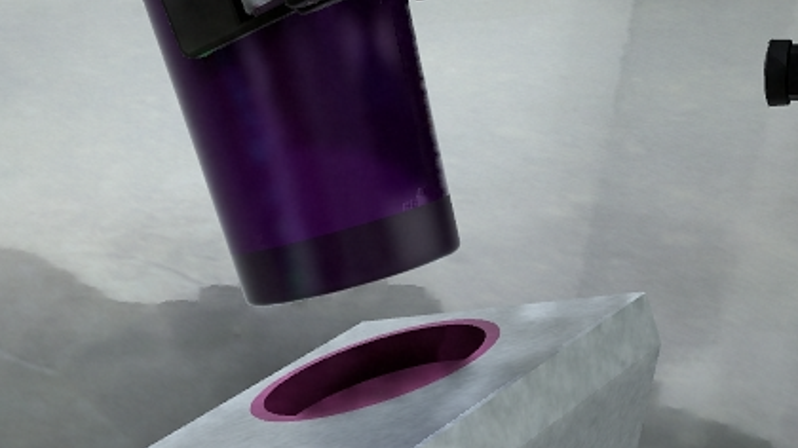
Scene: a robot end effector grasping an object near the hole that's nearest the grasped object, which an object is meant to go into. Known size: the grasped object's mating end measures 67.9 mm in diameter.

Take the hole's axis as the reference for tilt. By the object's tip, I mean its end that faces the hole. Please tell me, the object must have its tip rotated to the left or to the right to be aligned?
To the right.
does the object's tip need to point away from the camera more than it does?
yes
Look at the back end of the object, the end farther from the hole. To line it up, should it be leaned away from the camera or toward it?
Toward it
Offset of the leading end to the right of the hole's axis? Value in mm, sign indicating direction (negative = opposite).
+3
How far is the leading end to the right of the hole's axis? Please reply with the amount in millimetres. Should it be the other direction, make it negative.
+3
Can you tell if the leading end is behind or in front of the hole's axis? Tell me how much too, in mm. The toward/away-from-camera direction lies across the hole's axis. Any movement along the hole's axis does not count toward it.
Hard to tell from this view: probably between 7 mm in front and 4 mm behind. A closer look or another angle would help.
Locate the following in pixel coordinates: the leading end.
(353, 277)
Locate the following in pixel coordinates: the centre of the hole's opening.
(373, 368)
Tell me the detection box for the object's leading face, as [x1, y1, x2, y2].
[248, 247, 460, 308]
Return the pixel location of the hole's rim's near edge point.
(382, 397)
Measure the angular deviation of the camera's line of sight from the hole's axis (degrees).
75.9°
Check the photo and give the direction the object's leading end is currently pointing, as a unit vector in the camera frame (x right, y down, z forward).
[0.27, 0.96, 0.07]
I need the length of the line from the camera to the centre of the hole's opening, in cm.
48.5 cm
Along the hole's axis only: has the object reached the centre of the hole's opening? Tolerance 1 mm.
No
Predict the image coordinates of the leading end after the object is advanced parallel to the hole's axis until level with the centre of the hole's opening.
(383, 364)
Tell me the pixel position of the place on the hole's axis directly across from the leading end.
(344, 281)
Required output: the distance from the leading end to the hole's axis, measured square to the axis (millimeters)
3 mm
